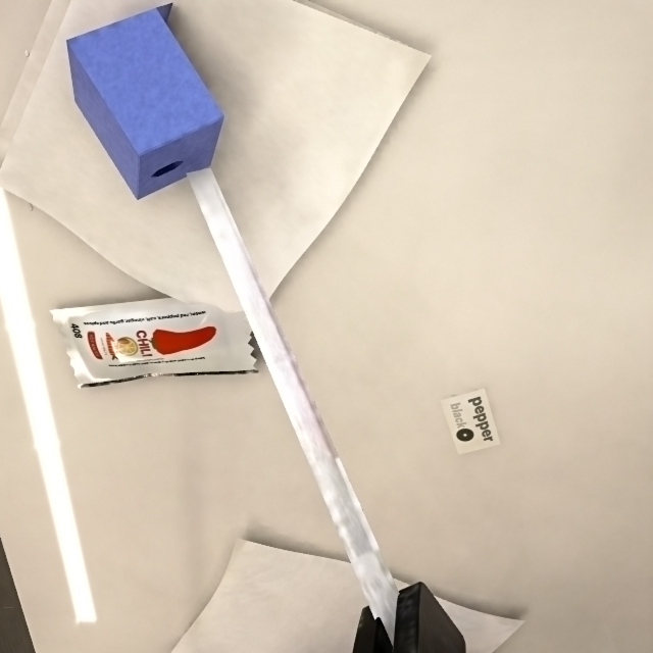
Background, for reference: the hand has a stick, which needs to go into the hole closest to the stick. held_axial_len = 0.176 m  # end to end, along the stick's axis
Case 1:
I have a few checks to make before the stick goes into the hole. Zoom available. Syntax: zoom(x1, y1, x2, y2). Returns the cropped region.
zoom(140, 120, 280, 260)
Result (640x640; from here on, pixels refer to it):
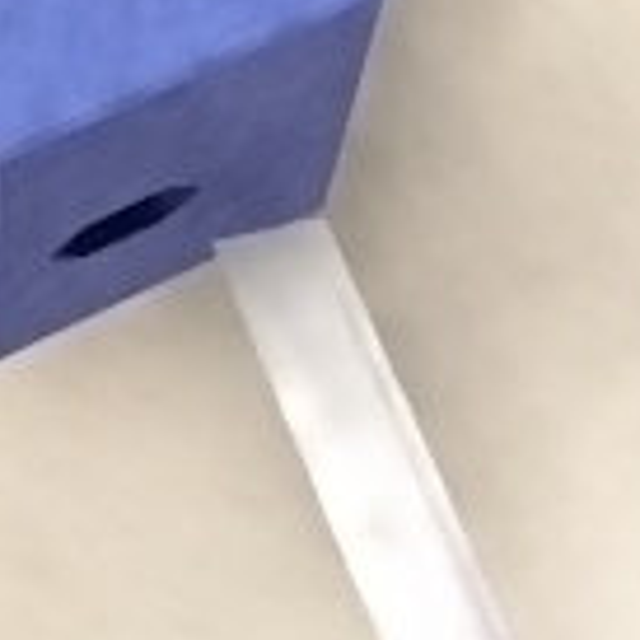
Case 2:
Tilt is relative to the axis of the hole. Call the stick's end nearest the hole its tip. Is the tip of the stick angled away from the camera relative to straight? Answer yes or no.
yes
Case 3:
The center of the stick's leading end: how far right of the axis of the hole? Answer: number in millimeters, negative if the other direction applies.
8
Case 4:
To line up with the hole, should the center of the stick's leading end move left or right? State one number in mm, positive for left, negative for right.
8
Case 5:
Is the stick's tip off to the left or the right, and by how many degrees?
The right, 7.7°
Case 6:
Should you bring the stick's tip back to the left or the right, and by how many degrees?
The left, 7.7°
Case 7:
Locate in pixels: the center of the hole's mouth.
(126, 222)
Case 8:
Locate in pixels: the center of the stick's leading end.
(268, 230)
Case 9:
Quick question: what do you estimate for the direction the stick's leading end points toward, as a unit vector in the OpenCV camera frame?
[-0.40, -0.84, 0.36]
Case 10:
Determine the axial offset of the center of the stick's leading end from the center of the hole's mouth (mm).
6 mm
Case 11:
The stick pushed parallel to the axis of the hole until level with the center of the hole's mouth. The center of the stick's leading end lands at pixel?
(226, 163)
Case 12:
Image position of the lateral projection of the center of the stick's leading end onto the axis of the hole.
(168, 289)
